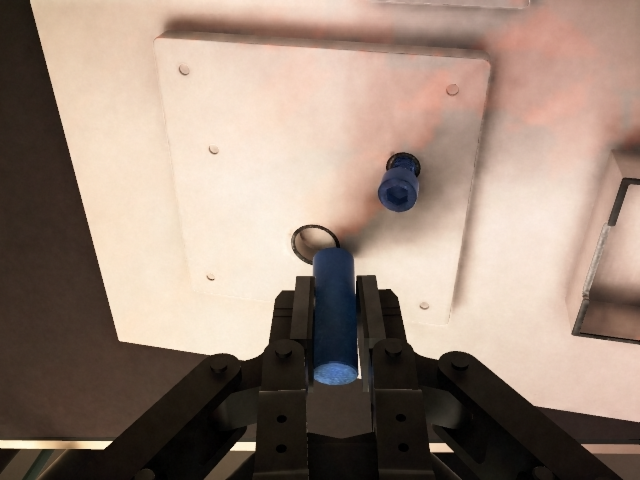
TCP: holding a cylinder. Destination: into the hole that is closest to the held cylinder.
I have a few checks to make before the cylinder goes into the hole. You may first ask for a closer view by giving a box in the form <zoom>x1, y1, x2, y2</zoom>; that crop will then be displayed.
<zoom>240, 170, 430, 360</zoom>
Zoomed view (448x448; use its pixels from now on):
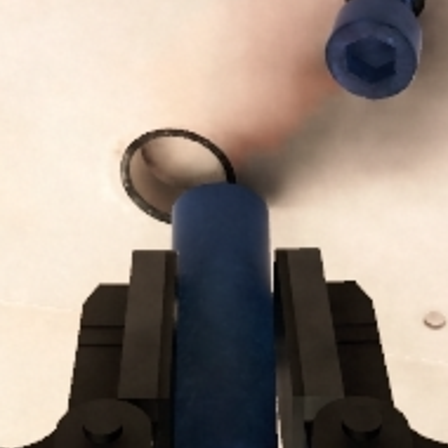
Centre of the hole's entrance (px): [177, 178]
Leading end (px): [220, 212]
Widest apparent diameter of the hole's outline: 101 px
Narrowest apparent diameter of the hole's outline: 80 px
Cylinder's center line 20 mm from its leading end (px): [221, 312]
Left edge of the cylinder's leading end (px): [172, 205]
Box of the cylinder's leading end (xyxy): [171, 180, 269, 242]
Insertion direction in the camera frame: [0.20, -0.56, 0.80]
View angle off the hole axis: 37.3 degrees
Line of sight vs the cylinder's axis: 50.0 degrees
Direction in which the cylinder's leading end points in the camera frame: [0.01, -0.74, 0.67]
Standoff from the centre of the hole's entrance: 5.7 mm
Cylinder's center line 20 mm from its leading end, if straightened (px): [196, 289]
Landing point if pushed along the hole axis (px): [226, 192]
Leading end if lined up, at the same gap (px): [170, 198]

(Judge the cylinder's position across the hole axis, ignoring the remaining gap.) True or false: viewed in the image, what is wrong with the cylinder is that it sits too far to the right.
True

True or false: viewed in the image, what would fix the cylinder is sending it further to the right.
False

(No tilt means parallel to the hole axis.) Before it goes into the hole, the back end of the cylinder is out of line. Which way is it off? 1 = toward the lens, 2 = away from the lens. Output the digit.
2

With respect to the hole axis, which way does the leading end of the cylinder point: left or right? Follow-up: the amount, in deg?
13.9 degrees left

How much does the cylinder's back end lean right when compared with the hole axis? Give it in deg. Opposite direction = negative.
13.9
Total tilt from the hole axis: 17.1 degrees
